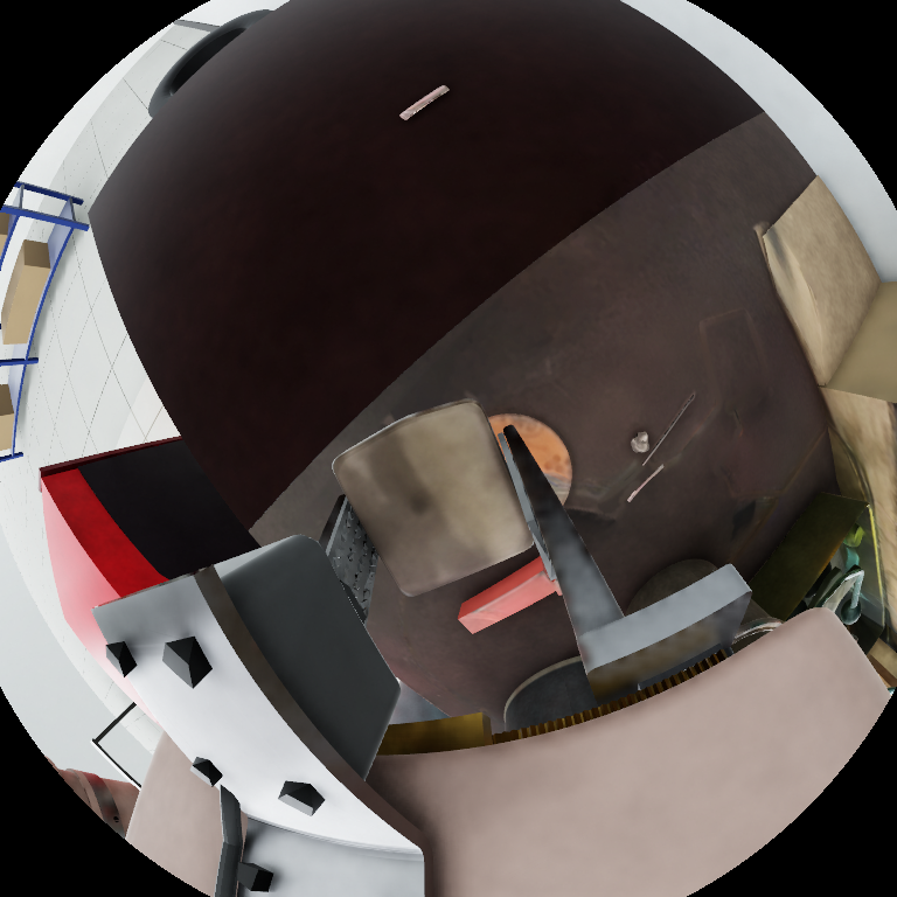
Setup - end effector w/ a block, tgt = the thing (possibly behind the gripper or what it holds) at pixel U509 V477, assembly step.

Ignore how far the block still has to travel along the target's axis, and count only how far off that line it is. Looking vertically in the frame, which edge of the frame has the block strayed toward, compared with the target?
The top edge
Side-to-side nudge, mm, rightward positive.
35.4 mm
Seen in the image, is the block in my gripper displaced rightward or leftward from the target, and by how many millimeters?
Leftward, 35.4 mm
